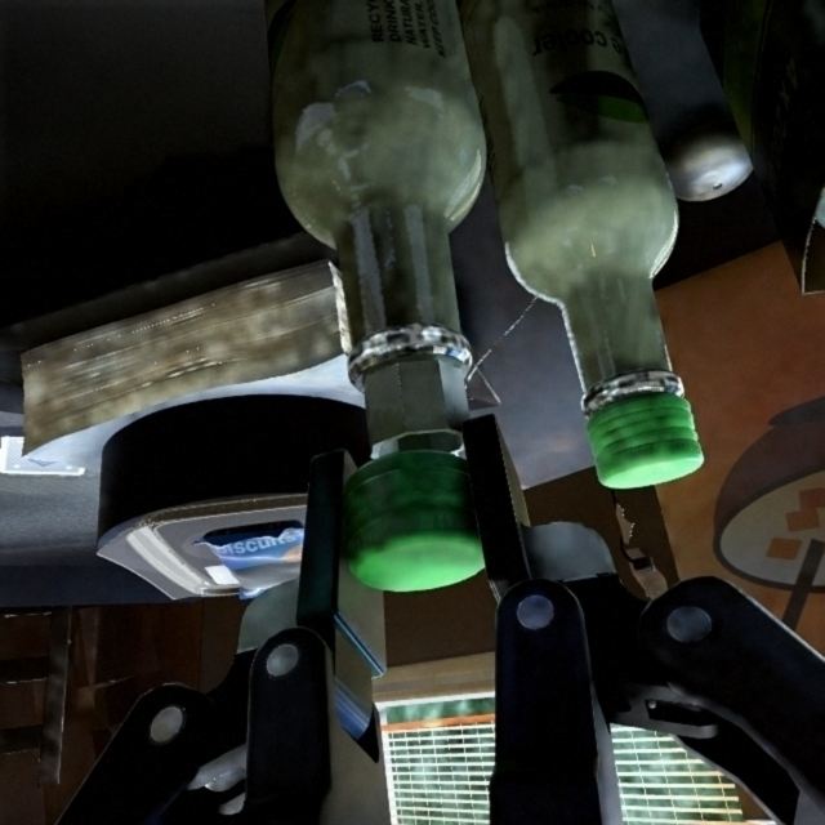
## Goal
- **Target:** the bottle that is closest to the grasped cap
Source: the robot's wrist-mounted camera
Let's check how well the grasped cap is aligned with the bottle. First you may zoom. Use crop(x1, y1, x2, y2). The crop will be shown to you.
crop(250, 330, 500, 580)
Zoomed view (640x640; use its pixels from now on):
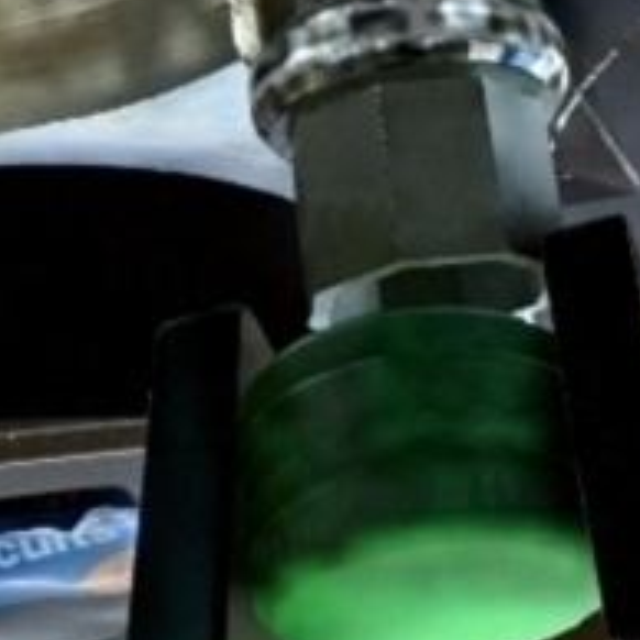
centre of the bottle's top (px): [438, 300]
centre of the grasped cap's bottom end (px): [411, 384]
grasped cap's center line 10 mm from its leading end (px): [427, 511]
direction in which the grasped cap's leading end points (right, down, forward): [-0.12, -0.83, 0.54]
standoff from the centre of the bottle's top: 0.71 cm
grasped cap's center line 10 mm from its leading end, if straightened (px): [428, 520]
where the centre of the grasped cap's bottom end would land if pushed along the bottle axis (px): [398, 292]
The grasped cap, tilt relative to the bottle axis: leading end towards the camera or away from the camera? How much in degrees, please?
12 deg away
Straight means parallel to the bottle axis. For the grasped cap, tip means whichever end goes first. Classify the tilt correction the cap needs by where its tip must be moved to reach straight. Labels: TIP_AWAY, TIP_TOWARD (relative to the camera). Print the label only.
TIP_TOWARD
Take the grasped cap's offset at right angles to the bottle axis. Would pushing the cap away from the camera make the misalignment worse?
No
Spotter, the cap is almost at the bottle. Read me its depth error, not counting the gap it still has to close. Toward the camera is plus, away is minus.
+3.2 mm
